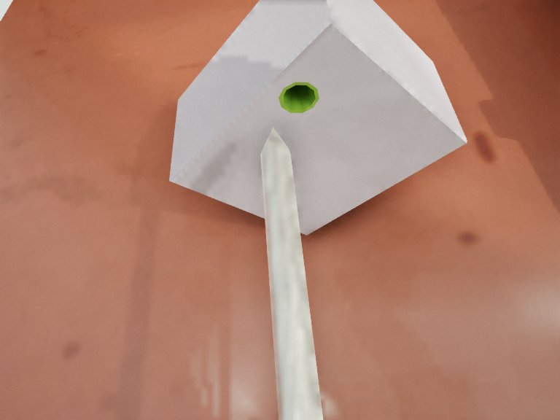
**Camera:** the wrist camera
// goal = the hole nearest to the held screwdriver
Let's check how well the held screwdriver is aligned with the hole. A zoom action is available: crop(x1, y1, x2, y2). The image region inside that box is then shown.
crop(170, 60, 380, 270)
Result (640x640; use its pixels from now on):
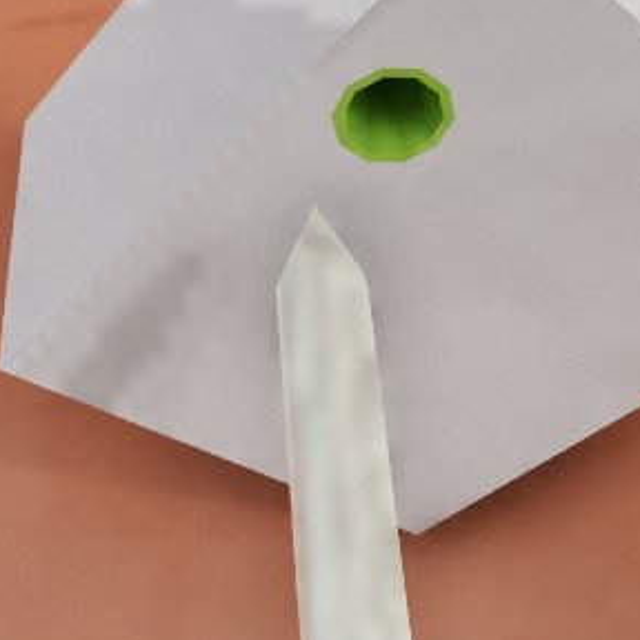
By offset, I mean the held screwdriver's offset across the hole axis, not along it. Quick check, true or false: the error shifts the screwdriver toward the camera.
True
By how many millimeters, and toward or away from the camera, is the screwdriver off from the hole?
2.1 mm toward the camera.
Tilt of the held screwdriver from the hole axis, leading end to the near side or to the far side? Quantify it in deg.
0.5° to the near side
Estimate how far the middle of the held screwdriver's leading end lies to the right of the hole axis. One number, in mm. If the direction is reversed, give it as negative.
-5.0
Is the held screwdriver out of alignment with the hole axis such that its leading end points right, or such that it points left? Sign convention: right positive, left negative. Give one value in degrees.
-0.7
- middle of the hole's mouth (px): [393, 117]
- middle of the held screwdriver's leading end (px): [314, 205]
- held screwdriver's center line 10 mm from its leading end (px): [327, 350]
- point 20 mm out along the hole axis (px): [429, 386]
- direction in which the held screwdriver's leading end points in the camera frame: [-0.08, -0.84, 0.54]
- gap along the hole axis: 8.5 mm
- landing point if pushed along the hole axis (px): [306, 99]
